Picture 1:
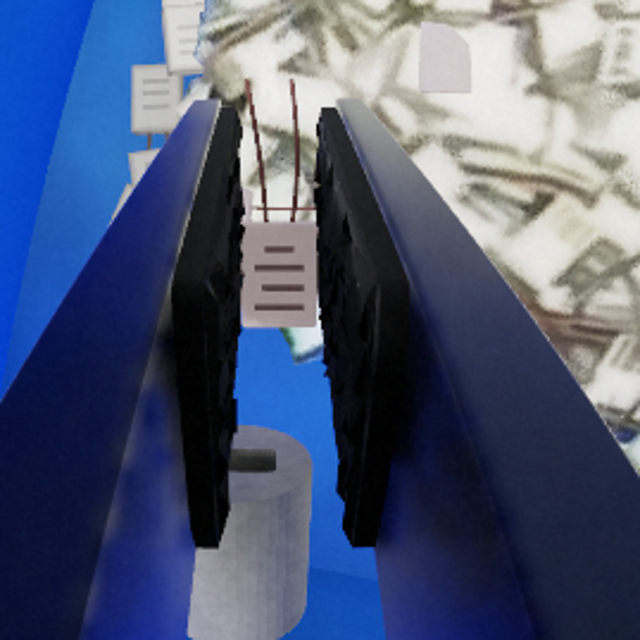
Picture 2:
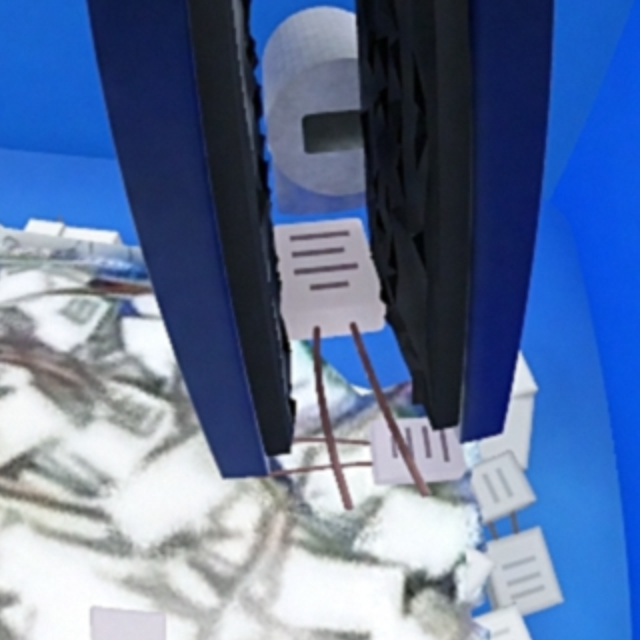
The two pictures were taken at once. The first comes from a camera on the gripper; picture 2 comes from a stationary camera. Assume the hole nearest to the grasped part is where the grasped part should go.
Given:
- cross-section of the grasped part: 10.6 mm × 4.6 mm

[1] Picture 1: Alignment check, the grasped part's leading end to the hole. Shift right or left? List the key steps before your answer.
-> Leading end at (279, 324), hole at (233, 460)
Gap along the axis ≈ 21.0 mm
Pushed straight in, it lands at (278, 452)
Its miss has a component of 44.5 px right
Scale that way ≈ 6.55 px/mm
Offset = 44.5 / 6.55 = 6.8 mm
Final answer: left
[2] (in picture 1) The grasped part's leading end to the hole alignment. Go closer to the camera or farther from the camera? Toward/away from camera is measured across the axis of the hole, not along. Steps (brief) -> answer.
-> Picture 1: leading end at (279, 324), hole at (233, 460)
Picture 2: leading end at (317, 234), hole at (344, 130)
Let g be the gap along the axis, d the offset away from picture 1's camera, and s the offset to the right in picture 1
s ≈ 6.8 mm
In picture 1 it looks 19.1 mm out along the axis: 0.86 g + 0.51 d - 0.02 s = 19.1
In picture 2 it looks 10.7 mm out along the axis: 0.48 g + 0.85 d - 0.2 s = 10.7
Solving: g = 21.0 mm, d = 2.3 mm
Final answer: closer
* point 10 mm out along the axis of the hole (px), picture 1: (232, 400)
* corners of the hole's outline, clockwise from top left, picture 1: (194, 448), (276, 449), (276, 472), (189, 470)
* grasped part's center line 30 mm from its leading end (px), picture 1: (278, 110)
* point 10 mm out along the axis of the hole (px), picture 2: (356, 164)
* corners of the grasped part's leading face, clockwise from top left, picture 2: (271, 223), (360, 214), (360, 244), (274, 252)
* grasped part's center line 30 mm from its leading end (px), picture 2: (362, 458)
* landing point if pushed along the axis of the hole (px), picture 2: (301, 149)
